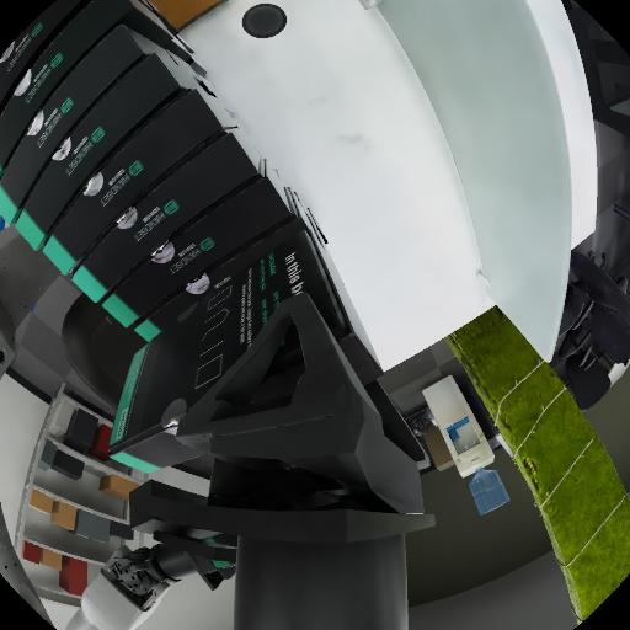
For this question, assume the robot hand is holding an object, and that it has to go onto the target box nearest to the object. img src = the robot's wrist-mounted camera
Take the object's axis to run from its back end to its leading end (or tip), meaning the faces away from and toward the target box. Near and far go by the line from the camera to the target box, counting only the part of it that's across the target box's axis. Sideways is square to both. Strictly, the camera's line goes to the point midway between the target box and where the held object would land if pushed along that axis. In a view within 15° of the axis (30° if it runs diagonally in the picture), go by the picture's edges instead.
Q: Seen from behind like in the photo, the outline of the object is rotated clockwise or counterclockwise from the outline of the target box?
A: counterclockwise

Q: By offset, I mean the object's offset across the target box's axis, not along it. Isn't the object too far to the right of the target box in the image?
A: Yes

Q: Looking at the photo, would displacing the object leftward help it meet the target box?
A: Yes
